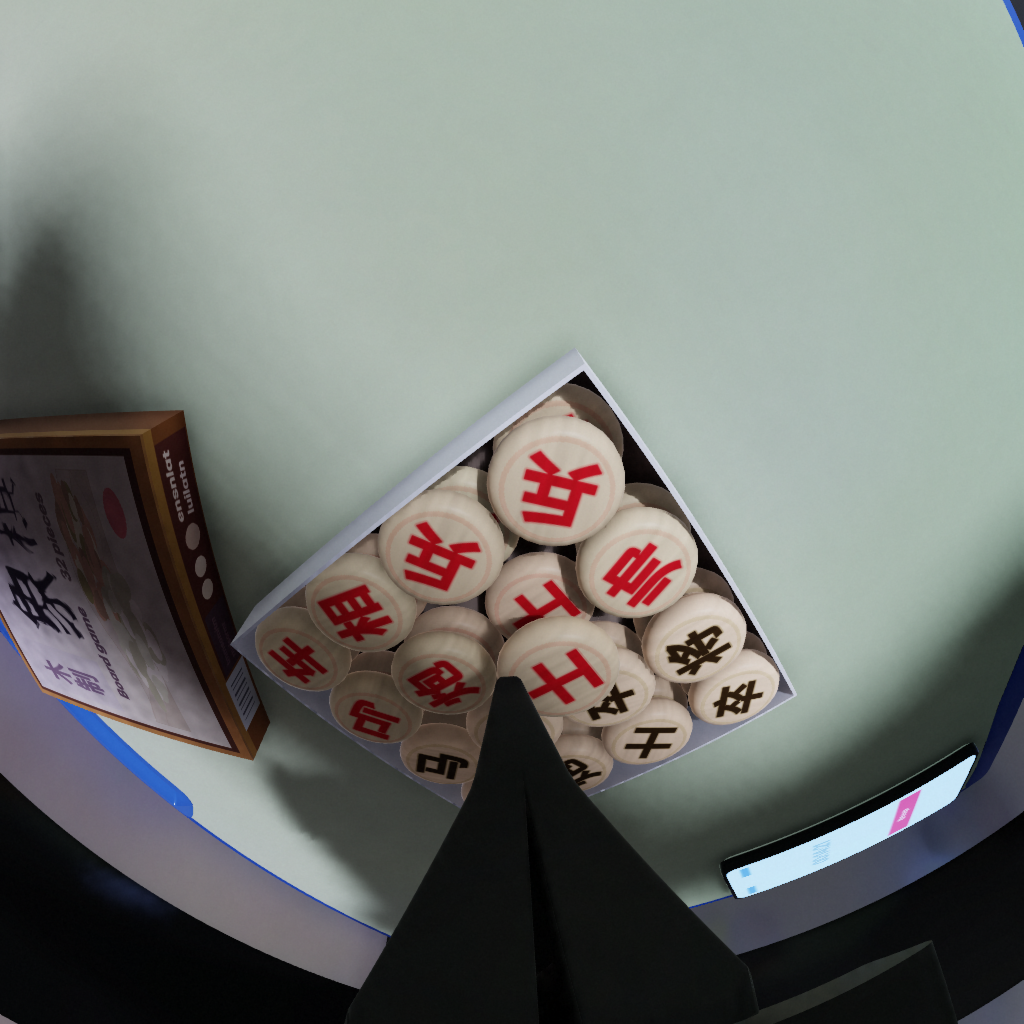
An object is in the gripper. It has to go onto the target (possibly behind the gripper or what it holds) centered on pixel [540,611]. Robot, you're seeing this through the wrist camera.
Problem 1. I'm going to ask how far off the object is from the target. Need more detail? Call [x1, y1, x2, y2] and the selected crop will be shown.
[440, 490, 680, 730]
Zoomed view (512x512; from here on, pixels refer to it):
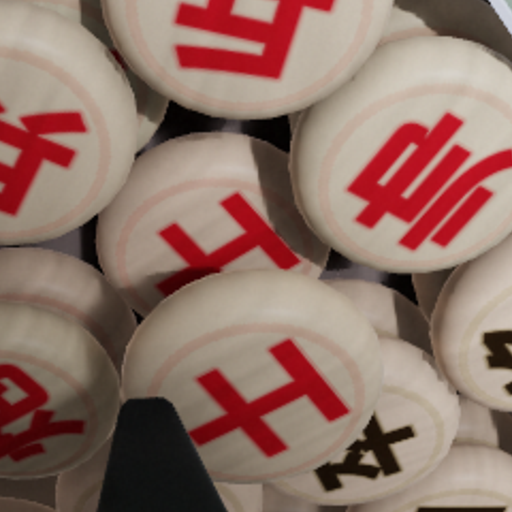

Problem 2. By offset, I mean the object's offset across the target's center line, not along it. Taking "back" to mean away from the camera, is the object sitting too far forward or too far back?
too far back

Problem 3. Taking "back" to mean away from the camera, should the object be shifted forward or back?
forward

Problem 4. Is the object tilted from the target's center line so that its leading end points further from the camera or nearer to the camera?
further

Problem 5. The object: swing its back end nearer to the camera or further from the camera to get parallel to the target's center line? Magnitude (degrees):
3 degrees further

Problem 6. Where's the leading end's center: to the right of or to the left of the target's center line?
right
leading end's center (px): [250, 355]
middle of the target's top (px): [214, 259]
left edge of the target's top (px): [102, 265]
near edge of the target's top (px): [208, 166]
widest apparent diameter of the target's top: 224 px
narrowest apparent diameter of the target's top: 173 px
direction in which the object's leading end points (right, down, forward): [0.00, -0.42, 0.91]
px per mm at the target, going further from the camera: 7.0
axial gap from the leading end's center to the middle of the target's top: 11.0 mm
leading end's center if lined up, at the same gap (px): [217, 326]
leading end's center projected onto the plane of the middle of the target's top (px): [245, 288]
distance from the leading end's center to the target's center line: 5.5 mm
